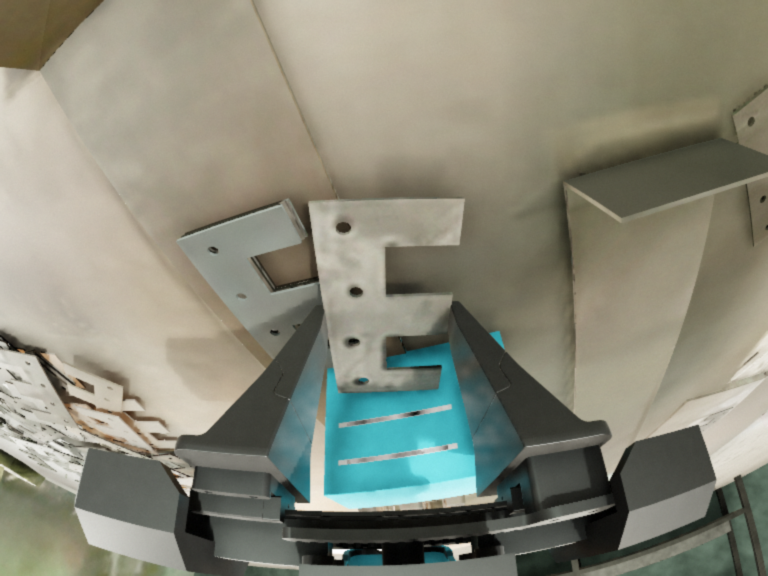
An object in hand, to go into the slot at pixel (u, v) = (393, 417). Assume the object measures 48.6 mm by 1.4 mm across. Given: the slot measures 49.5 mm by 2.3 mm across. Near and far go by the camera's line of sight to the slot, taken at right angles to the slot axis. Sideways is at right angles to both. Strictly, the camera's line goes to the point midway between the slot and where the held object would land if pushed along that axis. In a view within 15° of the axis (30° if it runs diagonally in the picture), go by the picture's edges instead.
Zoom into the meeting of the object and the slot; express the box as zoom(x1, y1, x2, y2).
zoom(220, 170, 540, 490)
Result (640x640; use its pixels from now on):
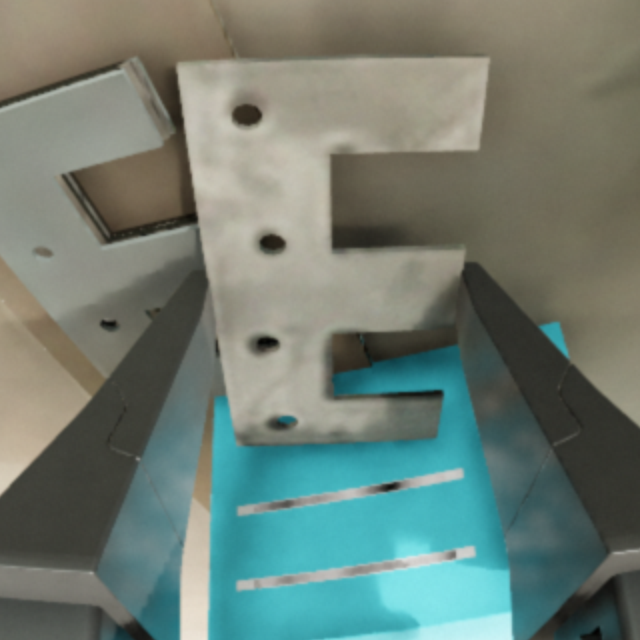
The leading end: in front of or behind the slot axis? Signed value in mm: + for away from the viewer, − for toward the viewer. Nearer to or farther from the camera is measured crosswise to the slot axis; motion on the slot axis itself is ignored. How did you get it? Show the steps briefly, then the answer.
Leading end at [336, 441], slot at [347, 494]
Gap along the axis ≈ 11.2 mm
Pushed straight in, it lands at [348, 460]
Its miss has a component of 27.6 px away from the viewer
Scale that way ≈ 3.45 px/mm
Offset = 27.6 / 3.45 = 8.0 mm
Final answer: 8.0
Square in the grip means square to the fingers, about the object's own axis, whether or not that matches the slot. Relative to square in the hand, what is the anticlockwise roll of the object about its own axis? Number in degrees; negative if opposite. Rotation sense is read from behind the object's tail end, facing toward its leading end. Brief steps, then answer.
Across its leading end, its midline runs from [236, 444] to [436, 436]
Square in the fingers, that would run from [236, 443] to [436, 437]
So it's rolled about 1° anticlockwise
Final answer: 1
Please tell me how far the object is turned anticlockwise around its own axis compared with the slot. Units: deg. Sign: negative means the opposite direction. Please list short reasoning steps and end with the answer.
Across its leading end, its midline runs from [236, 444] to [436, 436]
Matched to the slot, that would run from [236, 443] to [436, 436]
So it's rolled about 0°
Final answer: 0
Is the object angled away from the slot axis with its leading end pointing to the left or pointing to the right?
Left
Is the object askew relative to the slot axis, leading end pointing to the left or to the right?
Left
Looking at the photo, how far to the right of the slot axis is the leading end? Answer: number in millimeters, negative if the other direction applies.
5.0
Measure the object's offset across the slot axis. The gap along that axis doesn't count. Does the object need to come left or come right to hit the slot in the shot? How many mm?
Left, 5.0 mm
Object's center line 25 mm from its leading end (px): [336, 377]
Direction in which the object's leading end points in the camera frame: [0.01, 0.76, 0.65]
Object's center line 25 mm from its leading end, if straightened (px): [305, 389]
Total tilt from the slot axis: 17°
